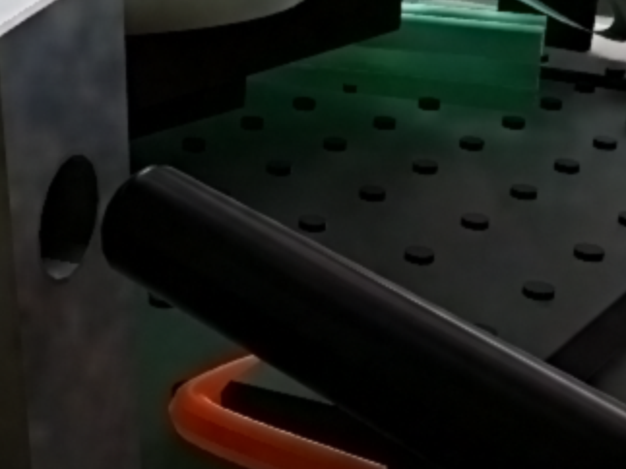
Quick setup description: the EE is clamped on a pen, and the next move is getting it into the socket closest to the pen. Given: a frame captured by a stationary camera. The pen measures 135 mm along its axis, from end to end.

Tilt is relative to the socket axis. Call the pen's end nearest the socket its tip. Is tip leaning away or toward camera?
away
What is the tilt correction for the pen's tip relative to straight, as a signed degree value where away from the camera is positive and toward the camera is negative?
-15°
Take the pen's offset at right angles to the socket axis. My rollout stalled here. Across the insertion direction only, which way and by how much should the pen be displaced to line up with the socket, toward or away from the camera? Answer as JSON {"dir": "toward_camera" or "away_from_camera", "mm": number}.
{"dir": "toward_camera", "mm": 2.2}
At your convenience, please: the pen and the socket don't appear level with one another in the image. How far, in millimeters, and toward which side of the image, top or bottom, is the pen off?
Toward the top, 1.3 mm
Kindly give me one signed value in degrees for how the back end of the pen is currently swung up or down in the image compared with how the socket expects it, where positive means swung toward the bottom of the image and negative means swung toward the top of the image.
+16°
